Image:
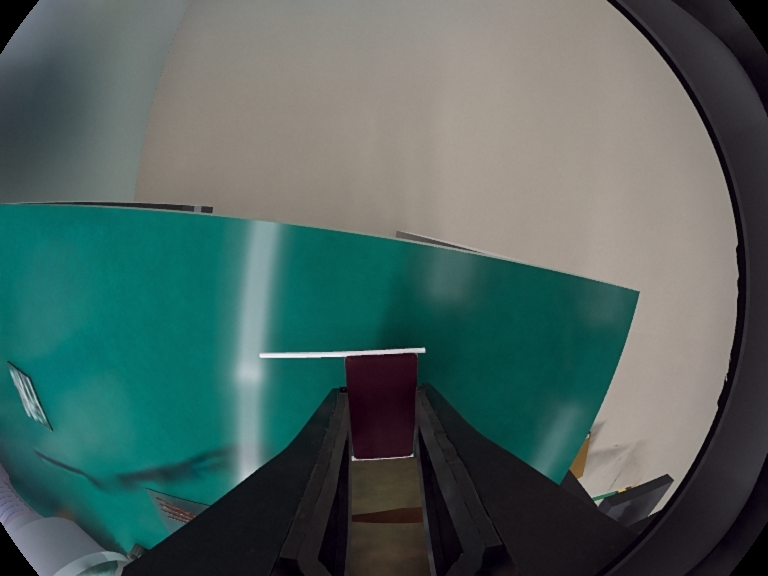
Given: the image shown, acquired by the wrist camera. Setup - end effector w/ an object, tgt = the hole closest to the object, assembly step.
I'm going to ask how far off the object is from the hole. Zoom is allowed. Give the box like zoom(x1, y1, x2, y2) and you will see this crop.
zoom(220, 200, 560, 540)
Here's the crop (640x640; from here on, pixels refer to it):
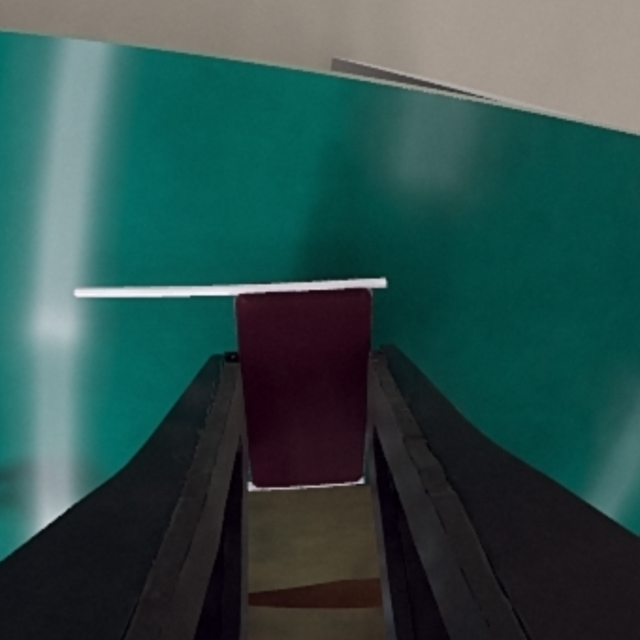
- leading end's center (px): [247, 488]
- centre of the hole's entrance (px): [337, 594]
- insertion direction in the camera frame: [-0.04, 0.98, 0.21]
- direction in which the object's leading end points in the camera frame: [0.02, 0.98, 0.20]
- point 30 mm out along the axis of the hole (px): [349, 502]
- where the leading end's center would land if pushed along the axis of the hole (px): [249, 572]
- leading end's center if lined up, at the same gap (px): [347, 511]
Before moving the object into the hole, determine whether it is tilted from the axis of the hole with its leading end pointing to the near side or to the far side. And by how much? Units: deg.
0°
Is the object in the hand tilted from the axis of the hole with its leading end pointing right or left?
right
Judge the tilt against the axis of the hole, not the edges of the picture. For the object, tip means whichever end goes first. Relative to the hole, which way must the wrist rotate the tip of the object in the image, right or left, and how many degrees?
Left, 4 degrees
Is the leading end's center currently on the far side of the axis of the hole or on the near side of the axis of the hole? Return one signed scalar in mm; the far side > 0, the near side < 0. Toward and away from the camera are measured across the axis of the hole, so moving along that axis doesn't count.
5.1
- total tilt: 4°
